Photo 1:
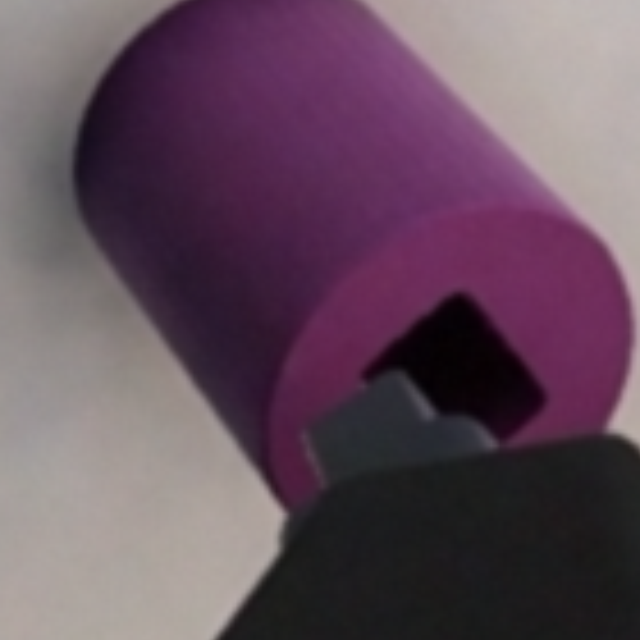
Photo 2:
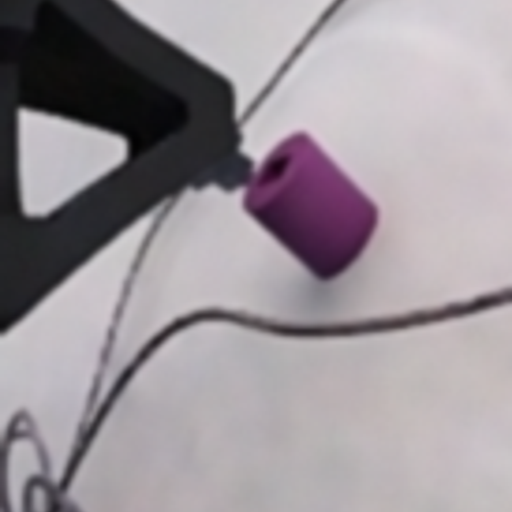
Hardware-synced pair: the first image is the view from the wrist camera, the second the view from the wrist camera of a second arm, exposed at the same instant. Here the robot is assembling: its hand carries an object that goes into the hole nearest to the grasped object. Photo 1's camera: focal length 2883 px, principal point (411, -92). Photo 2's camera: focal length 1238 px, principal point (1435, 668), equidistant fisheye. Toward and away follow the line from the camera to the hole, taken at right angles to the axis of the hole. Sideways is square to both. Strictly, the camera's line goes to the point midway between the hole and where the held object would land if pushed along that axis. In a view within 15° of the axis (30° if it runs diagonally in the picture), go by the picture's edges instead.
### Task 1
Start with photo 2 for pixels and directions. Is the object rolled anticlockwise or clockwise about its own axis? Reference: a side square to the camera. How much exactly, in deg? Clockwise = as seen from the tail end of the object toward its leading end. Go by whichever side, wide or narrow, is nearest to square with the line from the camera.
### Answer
Unclear from this view: somewhere between 17° anticlockwise and 58° anticlockwise. I'd look again from closer, or from another side.
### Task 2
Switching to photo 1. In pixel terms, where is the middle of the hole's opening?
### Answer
(456, 388)
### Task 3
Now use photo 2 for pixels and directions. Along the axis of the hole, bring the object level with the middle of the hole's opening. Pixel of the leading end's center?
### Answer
(255, 191)
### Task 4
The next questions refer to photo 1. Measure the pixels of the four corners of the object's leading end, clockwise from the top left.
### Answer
(295, 432), (395, 364), (484, 468), (387, 533)
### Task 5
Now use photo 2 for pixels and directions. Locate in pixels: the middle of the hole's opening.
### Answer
(274, 170)
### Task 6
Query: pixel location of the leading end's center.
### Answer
(241, 177)
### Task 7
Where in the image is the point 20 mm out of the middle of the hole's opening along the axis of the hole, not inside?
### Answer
(218, 112)
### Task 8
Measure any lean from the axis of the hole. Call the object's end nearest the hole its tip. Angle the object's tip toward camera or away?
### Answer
toward
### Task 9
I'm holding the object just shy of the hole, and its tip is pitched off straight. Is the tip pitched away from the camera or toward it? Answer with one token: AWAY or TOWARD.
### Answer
AWAY
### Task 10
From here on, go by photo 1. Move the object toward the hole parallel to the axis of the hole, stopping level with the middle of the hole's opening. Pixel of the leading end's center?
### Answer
(347, 394)
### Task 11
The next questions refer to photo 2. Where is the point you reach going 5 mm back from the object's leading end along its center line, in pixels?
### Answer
(225, 166)
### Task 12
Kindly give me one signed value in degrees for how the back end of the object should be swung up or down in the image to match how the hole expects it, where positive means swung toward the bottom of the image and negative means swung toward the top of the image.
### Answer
-8°
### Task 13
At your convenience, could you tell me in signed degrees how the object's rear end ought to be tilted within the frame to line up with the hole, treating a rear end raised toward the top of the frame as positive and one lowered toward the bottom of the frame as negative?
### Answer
+8°
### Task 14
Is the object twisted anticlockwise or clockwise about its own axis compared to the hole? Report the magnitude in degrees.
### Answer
1° anticlockwise
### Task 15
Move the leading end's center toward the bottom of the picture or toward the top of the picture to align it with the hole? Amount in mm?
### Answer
5.8 mm up
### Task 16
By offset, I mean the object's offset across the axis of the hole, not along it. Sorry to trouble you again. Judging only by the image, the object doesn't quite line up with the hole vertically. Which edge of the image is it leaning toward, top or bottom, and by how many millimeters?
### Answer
Bottom, 5.8 mm
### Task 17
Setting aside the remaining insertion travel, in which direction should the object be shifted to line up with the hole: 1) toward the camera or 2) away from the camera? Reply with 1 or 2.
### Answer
1
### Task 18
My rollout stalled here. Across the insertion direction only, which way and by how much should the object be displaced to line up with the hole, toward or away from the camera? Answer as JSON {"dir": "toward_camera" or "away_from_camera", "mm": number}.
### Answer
{"dir": "toward_camera", "mm": 1.4}
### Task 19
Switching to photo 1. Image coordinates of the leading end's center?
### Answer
(391, 450)
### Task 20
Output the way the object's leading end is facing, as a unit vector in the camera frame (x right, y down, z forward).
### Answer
[-0.31, -0.49, 0.81]
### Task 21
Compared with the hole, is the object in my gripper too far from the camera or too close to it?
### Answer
It's too close to the camera.
